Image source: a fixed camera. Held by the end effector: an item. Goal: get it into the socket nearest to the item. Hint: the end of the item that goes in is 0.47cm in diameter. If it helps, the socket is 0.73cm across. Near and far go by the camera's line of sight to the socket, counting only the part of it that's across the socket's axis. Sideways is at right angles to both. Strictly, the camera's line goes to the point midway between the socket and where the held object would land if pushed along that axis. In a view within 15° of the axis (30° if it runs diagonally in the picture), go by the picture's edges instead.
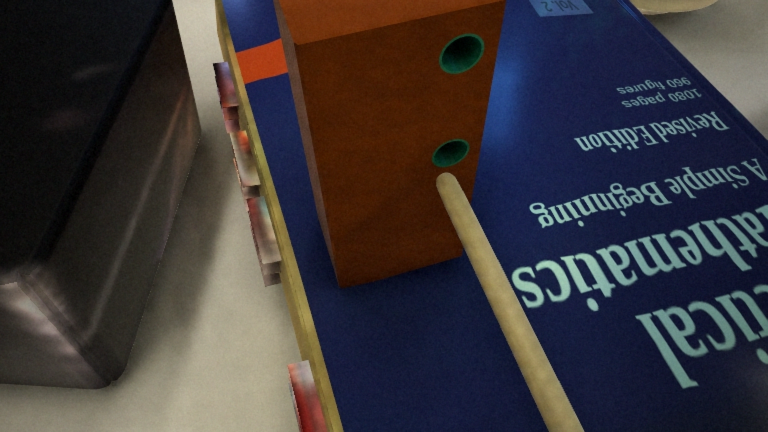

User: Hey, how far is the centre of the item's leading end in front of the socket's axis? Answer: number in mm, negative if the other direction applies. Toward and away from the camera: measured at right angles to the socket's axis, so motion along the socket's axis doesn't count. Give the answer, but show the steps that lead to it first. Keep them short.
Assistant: Leading end at (443, 177), socket at (450, 153)
Gap along the axis ≈ 4.2 mm
Pushed straight in, it lands at (436, 163)
Its miss has a component of 2.3 px away from the viewer
Scale that way ≈ 2.8 px/mm
Offset = 2.3 / 2.8 = 0.8 mm
Answer: -0.8
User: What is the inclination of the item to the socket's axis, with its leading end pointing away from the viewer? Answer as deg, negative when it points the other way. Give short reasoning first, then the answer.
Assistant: If it were straight, the item would be seen about 56° from end-on
It's seen about 54° from end-on
Its rear end leans 56 - 54 = 2° toward the viewer, so its leading end points away from the viewer
Answer: 2
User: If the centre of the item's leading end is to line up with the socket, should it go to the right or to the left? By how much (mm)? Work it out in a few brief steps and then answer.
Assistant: Leading end at (443, 177), socket at (450, 153)
Gap along the axis ≈ 4.2 mm
Pushed straight in, it lands at (436, 163)
Its miss has a component of 16.8 px to the left
Scale that way ≈ 4.78 px/mm
Offset = 16.8 / 4.78 = 3.5 mm
Answer: right, 3.5 mm
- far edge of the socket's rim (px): (455, 162)
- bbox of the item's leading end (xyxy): [434, 170, 453, 184]
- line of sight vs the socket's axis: 54°
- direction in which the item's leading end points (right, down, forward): [-0.29, -0.77, 0.57]
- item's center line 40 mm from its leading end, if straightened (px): (528, 353)
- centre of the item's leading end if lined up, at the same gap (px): (458, 168)
